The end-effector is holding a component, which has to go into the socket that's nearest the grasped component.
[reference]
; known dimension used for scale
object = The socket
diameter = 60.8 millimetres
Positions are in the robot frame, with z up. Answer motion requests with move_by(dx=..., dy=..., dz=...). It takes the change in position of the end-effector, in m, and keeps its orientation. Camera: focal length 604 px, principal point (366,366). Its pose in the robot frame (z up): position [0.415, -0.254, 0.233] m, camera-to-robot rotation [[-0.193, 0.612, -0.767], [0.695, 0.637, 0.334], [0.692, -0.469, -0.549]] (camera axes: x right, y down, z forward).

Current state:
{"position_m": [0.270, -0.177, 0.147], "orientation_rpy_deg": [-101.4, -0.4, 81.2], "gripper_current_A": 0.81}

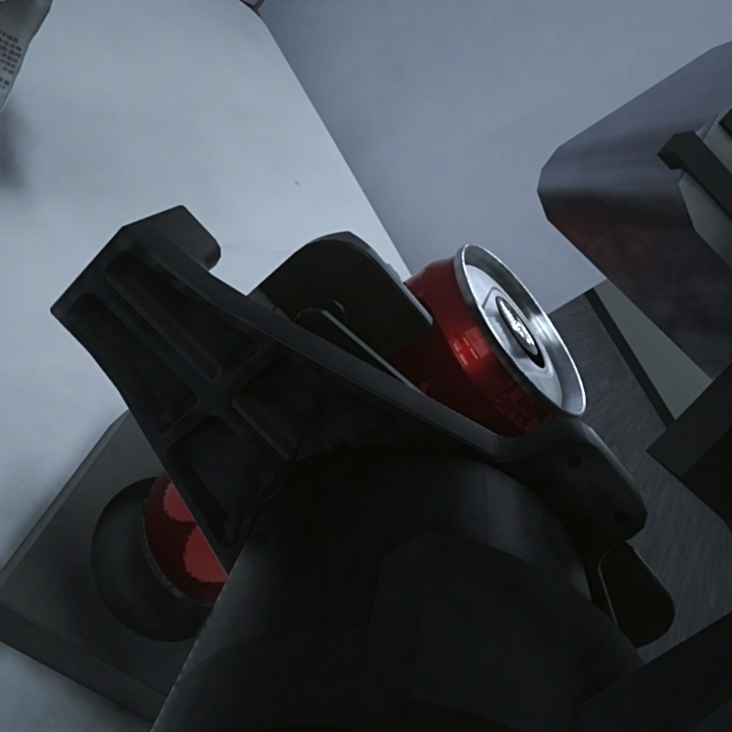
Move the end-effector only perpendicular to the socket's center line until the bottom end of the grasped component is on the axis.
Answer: move_by(dx=0.009, dy=-0.005, dz=0.000)
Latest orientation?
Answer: [-101.4, -0.4, 81.2]
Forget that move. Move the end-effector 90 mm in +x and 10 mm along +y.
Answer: move_by(dx=0.090, dy=0.010, dz=0.000)
